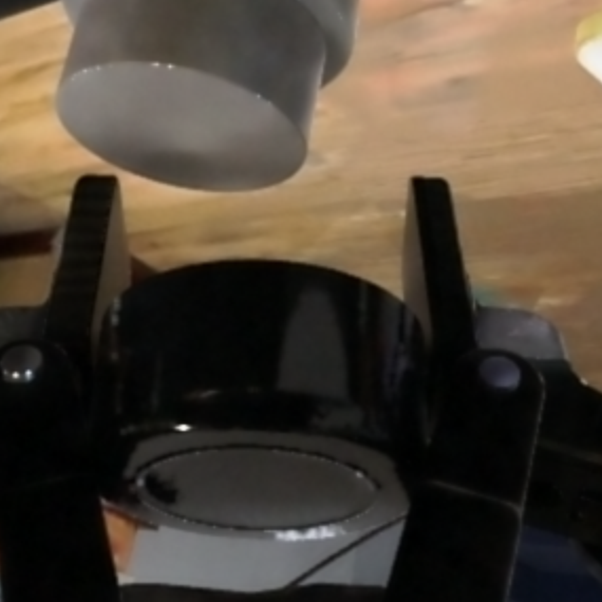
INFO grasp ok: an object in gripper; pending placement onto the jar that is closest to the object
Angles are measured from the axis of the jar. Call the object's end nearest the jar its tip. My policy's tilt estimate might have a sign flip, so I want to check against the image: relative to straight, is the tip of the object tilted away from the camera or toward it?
The tip is tilted away from the camera.
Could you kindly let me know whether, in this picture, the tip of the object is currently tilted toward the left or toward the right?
The tip is tilted toward the left.
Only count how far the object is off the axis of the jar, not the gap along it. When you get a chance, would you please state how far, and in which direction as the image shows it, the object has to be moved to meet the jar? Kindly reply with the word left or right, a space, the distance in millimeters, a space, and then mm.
left 17.7 mm
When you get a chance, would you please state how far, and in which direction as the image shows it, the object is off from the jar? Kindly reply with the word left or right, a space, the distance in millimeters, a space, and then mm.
right 17.7 mm
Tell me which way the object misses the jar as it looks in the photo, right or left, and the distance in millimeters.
Right, 17.7 millimeters
